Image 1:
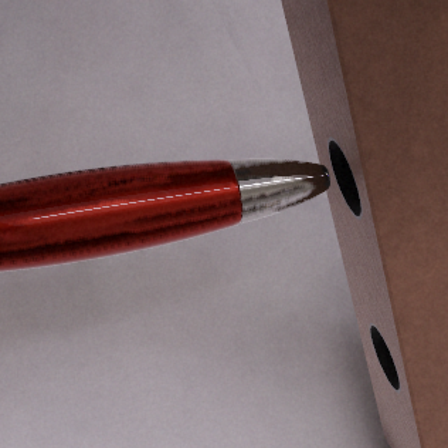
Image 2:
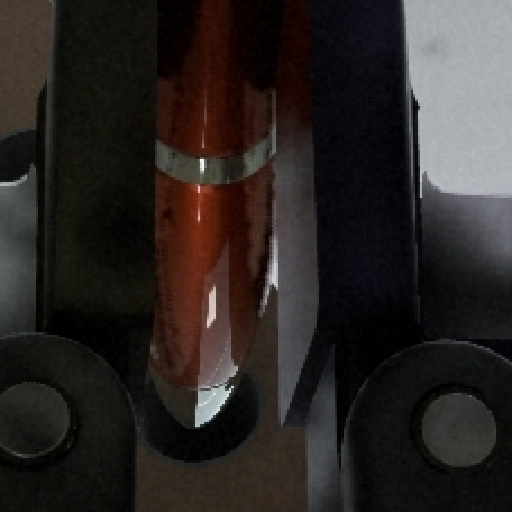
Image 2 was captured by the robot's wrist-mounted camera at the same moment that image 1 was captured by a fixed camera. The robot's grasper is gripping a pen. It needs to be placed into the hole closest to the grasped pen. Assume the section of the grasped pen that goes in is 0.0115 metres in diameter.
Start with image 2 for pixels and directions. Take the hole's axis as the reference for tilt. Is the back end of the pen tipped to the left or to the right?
right
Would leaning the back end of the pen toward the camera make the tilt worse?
Yes
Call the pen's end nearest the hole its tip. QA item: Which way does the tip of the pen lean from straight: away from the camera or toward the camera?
The tip leans 9.2° away from the camera.
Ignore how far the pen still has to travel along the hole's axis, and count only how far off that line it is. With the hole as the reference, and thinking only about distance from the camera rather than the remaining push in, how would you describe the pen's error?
Closer to the camera than the target
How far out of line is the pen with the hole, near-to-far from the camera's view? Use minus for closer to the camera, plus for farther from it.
-2.5 mm
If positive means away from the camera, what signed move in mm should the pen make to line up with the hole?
+2.5 mm
